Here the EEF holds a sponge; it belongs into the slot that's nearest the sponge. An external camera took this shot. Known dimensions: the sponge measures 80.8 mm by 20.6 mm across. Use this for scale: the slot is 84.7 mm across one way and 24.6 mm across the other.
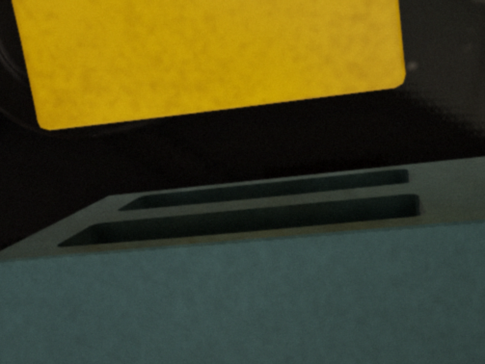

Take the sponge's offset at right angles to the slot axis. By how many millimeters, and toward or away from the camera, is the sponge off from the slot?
2 mm toward the camera.

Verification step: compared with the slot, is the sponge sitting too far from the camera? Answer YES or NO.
NO

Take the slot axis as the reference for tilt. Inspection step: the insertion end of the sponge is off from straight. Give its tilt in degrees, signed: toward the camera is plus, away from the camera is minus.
-6.2°
